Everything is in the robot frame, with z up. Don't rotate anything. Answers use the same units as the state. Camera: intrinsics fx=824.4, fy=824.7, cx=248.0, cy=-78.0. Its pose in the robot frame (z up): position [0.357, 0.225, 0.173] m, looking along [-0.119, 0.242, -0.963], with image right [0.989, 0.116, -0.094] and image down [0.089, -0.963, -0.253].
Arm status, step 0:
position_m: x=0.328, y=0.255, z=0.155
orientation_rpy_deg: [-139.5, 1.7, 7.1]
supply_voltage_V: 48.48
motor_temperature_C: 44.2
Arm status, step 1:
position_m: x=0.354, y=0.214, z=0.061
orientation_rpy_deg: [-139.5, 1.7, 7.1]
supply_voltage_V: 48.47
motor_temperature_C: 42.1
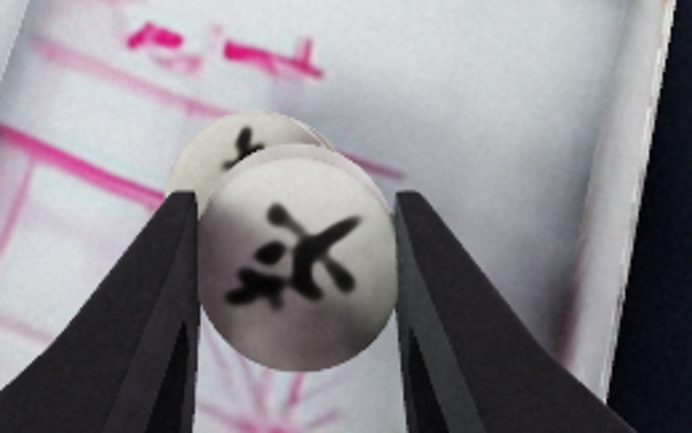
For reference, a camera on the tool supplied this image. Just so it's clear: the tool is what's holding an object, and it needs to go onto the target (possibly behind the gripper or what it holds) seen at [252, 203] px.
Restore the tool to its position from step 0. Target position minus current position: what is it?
x=-0.026, y=0.041, z=0.094
